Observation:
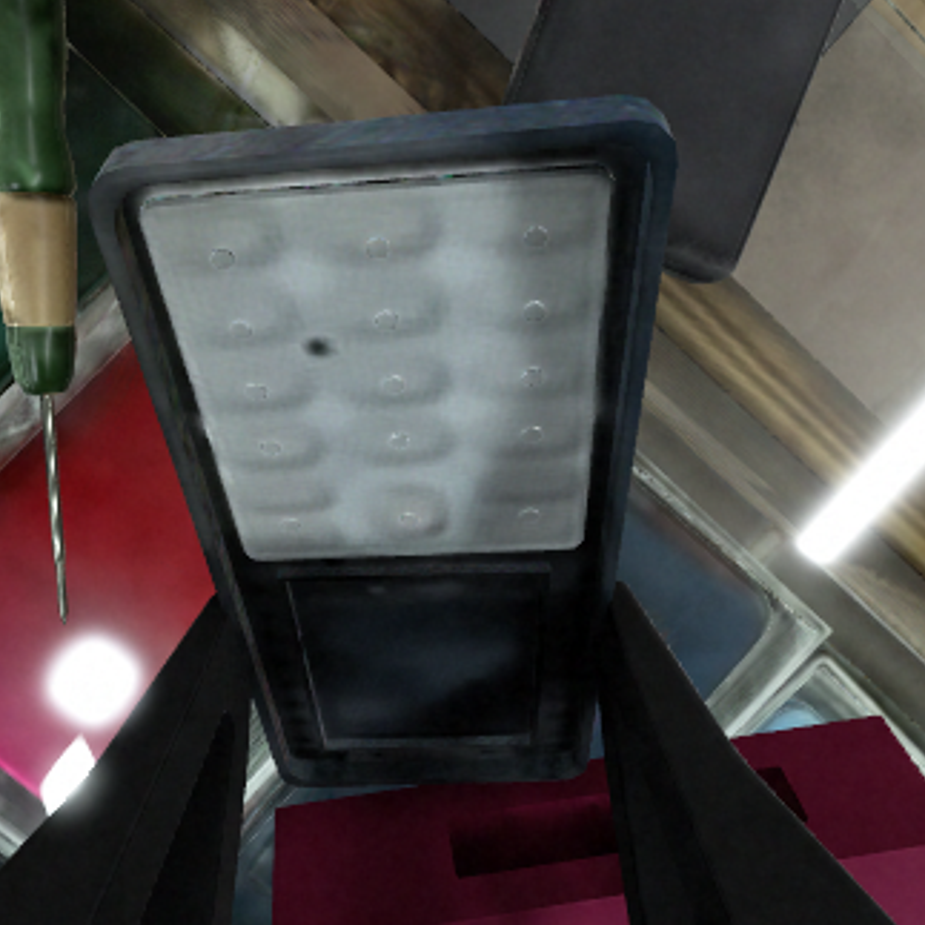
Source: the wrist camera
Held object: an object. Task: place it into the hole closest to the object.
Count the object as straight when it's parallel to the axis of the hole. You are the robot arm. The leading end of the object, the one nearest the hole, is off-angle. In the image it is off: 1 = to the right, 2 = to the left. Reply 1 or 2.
2
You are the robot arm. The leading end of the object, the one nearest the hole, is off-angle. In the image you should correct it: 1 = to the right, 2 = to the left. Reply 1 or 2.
1
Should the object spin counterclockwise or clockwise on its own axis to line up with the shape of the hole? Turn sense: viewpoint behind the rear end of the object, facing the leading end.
Counterclockwise
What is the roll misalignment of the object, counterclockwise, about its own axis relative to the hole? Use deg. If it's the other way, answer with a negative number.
-8
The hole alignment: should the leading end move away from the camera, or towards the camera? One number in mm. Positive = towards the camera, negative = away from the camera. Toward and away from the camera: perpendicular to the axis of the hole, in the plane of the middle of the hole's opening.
7.5
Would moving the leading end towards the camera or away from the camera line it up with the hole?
Towards
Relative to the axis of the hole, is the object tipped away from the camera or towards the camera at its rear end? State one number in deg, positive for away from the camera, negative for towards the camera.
-11
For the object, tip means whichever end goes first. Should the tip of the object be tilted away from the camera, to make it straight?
No
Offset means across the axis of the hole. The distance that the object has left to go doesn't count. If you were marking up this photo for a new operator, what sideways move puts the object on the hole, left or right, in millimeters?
Right, 31.0 mm
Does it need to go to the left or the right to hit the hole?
right
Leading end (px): (431, 770)
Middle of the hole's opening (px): (624, 820)
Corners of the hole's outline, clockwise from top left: (446, 817), (780, 765), (810, 822), (456, 879)
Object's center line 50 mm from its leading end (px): (411, 590)
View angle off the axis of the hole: 35°
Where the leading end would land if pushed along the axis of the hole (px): (432, 777)
